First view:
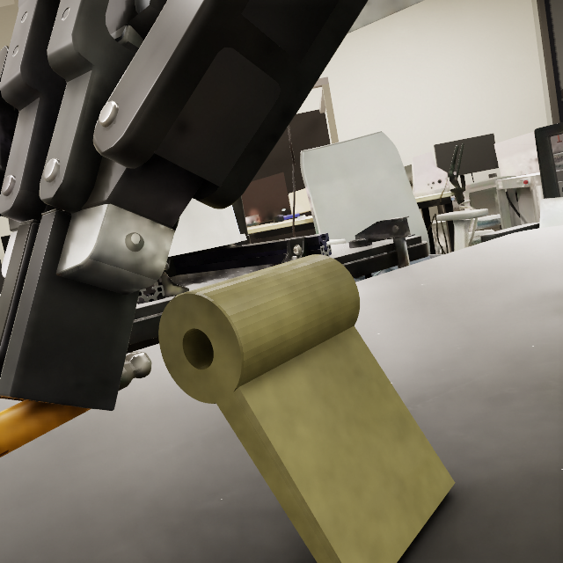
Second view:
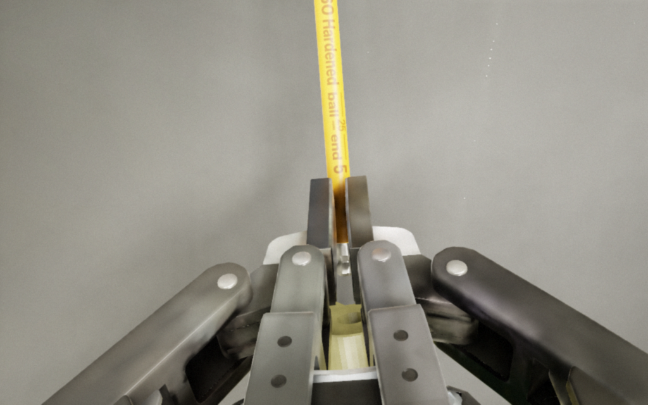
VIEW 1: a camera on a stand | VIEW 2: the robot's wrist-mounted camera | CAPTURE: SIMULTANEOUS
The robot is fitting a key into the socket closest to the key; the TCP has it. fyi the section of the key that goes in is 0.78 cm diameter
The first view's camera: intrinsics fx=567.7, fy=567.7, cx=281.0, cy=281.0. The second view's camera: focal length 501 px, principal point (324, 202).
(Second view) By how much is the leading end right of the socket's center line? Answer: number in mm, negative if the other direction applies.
0.4
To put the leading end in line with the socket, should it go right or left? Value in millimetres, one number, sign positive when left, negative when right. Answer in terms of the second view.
0.4
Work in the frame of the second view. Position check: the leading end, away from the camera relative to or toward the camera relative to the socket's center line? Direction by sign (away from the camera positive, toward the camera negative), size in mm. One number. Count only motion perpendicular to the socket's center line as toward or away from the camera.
-2.0
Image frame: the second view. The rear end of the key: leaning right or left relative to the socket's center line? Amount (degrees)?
Right, 5 deg
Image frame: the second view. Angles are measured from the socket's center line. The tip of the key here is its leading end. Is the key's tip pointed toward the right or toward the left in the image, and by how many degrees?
Toward the left, 5°
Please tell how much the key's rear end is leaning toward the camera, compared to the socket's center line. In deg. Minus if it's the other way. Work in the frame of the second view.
-6
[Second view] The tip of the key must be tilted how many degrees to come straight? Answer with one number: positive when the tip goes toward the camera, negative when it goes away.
-6°
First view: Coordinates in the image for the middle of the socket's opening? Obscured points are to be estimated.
(197, 349)
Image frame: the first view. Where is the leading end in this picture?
(145, 361)
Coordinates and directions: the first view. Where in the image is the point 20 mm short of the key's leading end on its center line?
(67, 400)
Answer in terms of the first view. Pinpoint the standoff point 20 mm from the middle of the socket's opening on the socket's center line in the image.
(135, 375)
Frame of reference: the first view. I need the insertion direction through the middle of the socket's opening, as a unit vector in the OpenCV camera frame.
[0.59, -0.20, 0.78]
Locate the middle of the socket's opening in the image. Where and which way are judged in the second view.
(351, 317)
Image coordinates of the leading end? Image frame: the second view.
(346, 275)
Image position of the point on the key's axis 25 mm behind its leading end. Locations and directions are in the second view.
(340, 201)
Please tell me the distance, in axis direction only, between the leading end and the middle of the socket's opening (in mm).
15.9 mm
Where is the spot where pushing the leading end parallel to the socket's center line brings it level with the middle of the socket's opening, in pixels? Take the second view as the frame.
(353, 319)
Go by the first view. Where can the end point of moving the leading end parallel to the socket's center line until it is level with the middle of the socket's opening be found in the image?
(194, 341)
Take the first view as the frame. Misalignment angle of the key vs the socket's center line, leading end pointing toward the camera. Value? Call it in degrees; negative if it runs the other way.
6
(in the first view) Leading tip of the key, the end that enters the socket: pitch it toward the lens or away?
Away
